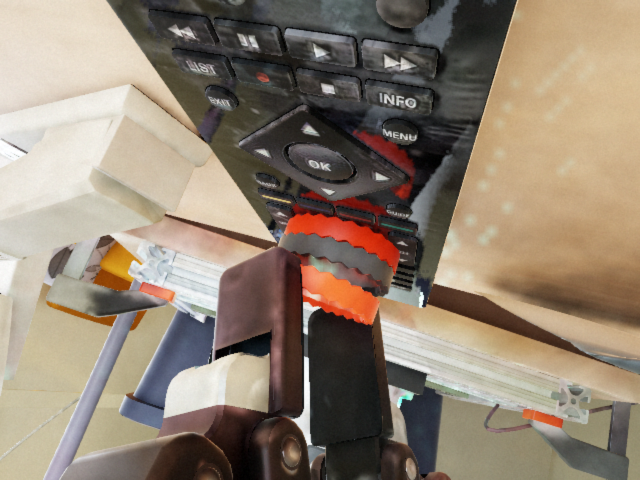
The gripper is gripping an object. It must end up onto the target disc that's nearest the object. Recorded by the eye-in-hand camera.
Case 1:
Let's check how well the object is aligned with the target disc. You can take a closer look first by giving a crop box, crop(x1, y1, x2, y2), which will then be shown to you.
crop(200, 130, 450, 380)
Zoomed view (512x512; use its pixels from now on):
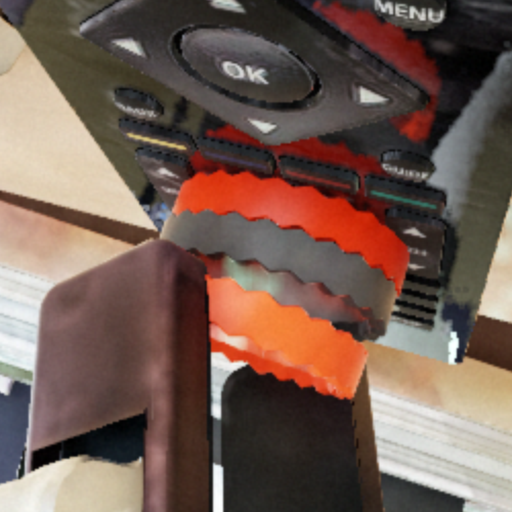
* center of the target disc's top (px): (266, 301)
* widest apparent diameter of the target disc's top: 243 px
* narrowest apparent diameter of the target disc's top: 54 px
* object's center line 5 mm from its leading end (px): (234, 341)
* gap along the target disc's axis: 2 mm
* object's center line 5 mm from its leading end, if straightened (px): (237, 341)
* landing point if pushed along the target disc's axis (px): (254, 288)
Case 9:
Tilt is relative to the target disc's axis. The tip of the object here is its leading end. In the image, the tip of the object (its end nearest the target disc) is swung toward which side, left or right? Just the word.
right
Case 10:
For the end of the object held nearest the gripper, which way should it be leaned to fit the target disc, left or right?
right
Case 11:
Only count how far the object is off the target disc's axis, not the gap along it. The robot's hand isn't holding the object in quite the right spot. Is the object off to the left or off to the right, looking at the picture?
It's off to the left.
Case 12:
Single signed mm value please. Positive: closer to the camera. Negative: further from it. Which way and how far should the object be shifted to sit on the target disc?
-5
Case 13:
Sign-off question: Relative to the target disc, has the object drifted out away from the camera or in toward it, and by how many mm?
In toward the camera, 5 mm
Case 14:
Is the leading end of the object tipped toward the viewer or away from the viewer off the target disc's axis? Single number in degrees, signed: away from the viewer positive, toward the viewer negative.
-4
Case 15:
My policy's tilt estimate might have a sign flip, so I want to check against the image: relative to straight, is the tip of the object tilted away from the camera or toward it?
The tip is tilted toward the camera.
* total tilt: 6 degrees
